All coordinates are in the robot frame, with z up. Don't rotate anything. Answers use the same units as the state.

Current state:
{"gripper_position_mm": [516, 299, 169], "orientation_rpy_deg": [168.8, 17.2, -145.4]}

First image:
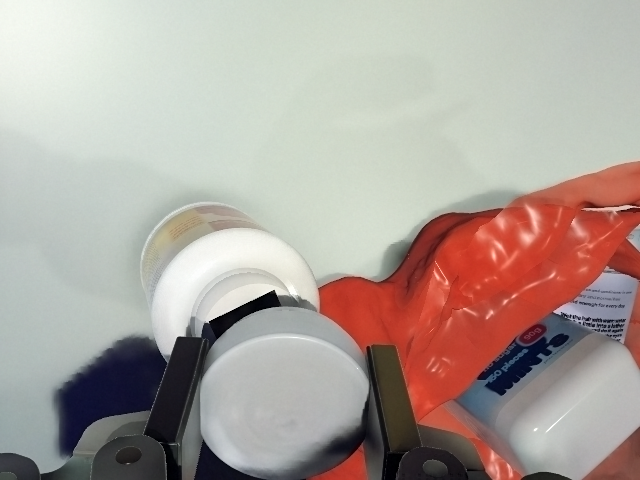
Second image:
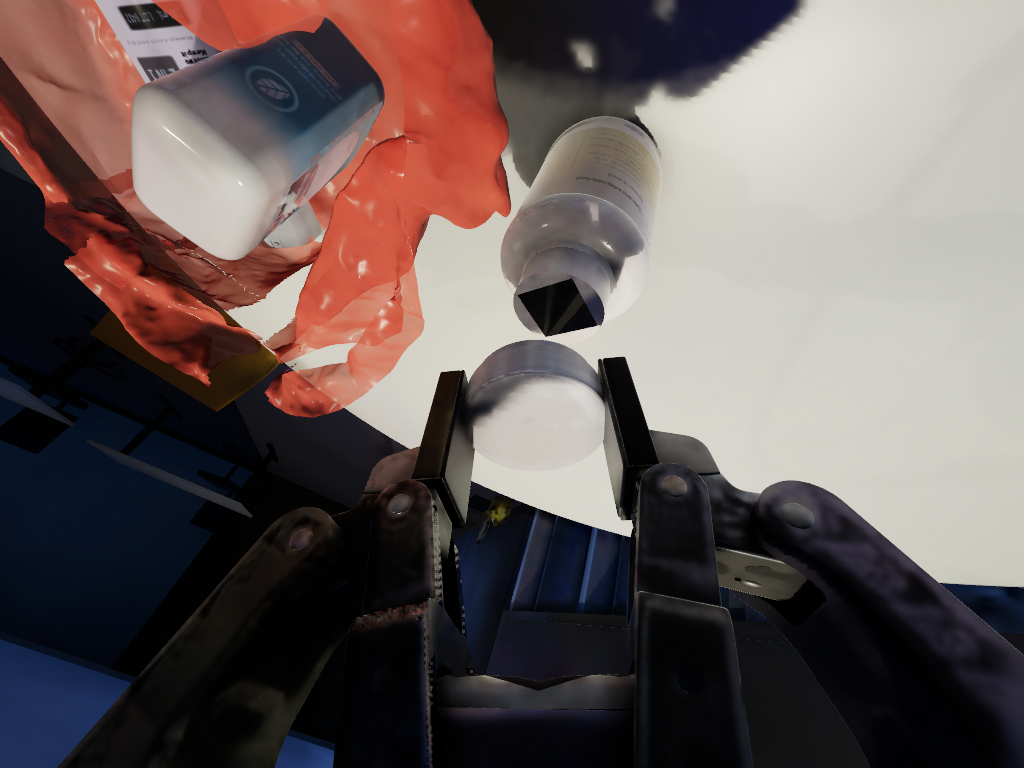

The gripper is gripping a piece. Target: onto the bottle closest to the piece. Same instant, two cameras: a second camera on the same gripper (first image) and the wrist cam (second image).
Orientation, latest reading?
[168.8, 17.2, -145.4]

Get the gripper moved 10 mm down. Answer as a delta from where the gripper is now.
[0, 0, -10]
